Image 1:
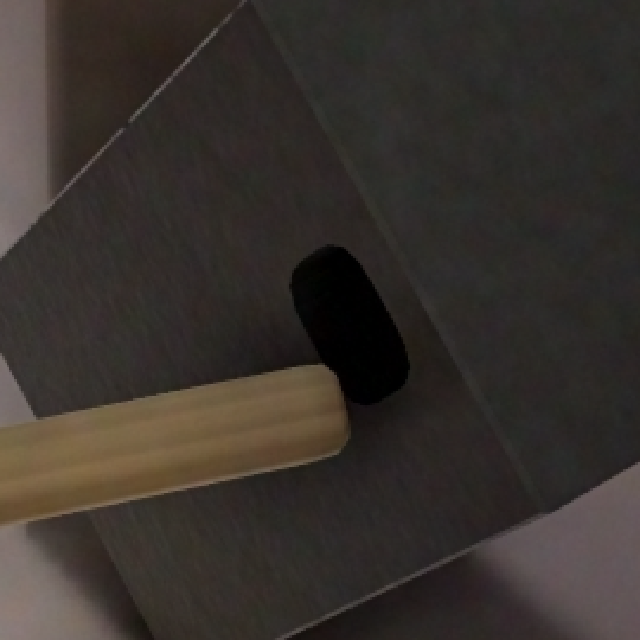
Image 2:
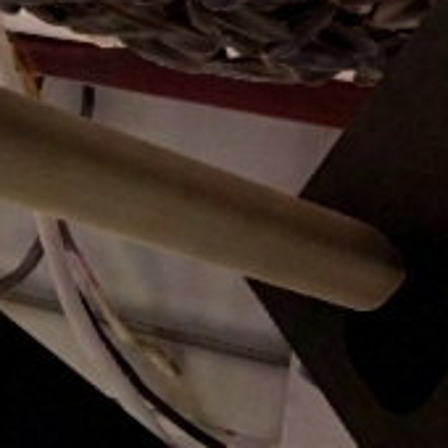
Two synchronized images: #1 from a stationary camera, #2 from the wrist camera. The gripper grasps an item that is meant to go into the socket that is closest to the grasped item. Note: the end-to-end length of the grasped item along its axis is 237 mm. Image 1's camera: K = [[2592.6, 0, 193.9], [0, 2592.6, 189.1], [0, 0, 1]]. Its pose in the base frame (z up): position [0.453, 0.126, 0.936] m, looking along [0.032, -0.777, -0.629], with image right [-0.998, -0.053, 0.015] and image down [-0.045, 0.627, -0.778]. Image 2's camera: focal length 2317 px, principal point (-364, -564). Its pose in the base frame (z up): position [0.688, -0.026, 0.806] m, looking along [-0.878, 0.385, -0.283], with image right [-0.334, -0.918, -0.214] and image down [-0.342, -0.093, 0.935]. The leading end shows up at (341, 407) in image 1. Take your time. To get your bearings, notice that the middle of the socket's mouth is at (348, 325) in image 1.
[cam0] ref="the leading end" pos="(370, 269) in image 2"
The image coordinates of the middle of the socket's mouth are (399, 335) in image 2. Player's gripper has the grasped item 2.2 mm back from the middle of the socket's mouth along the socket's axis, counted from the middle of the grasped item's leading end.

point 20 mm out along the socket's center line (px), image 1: (128, 438)
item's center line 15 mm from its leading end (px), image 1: (145, 447)
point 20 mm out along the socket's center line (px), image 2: (241, 300)
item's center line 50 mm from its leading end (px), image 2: (129, 186)
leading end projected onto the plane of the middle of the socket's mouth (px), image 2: (387, 273)
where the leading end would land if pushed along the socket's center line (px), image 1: (364, 395)
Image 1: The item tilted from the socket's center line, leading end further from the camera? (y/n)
no
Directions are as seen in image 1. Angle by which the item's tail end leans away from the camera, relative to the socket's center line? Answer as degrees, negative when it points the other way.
15
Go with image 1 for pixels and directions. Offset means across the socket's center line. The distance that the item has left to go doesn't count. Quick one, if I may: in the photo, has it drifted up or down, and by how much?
Down, 5.1 mm
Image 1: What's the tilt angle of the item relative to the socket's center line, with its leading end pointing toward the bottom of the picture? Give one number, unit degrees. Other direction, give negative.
15
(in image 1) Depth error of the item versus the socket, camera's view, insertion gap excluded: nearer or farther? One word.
farther
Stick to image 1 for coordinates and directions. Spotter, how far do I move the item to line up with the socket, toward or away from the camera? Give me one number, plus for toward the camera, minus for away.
+2.6 mm
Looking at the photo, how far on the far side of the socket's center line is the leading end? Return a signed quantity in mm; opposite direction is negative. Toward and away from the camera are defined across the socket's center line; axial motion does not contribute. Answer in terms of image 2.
2.3
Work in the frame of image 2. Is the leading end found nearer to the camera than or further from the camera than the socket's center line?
further
